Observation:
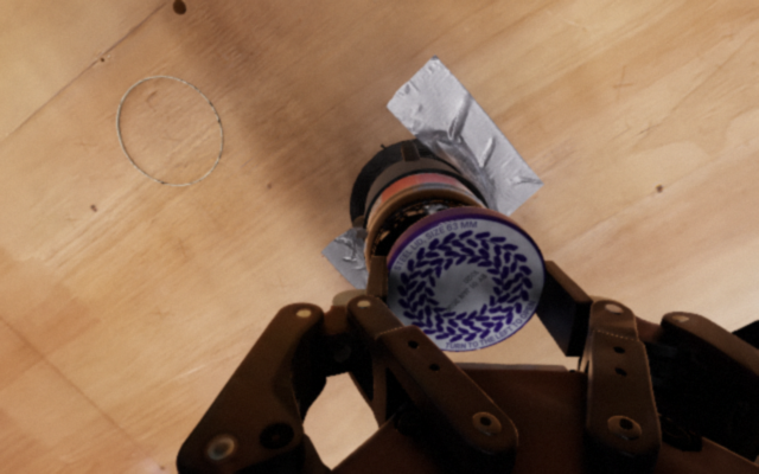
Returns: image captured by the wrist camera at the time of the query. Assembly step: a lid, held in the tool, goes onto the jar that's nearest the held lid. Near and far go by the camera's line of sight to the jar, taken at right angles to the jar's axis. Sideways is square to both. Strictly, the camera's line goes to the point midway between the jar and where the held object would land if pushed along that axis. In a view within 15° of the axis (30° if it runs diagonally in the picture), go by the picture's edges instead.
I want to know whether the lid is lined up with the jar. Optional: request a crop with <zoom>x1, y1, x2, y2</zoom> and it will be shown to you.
<zoom>270, 60, 620, 410</zoom>
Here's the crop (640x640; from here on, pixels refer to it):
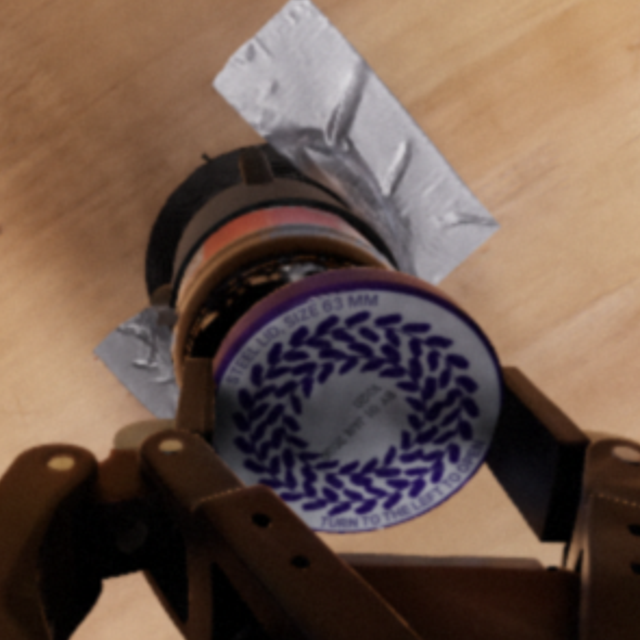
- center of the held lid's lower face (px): (346, 397)
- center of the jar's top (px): (308, 391)
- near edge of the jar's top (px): (264, 280)
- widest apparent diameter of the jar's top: 247 px
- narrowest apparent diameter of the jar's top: 225 px
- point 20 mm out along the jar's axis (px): (320, 427)
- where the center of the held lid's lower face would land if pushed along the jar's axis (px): (342, 388)
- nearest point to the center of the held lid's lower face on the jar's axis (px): (311, 399)
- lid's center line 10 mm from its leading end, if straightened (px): (354, 415)
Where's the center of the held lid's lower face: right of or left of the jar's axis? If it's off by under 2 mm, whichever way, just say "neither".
right
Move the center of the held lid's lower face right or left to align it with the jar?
left
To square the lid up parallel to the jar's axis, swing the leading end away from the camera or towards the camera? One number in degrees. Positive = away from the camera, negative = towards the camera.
+9
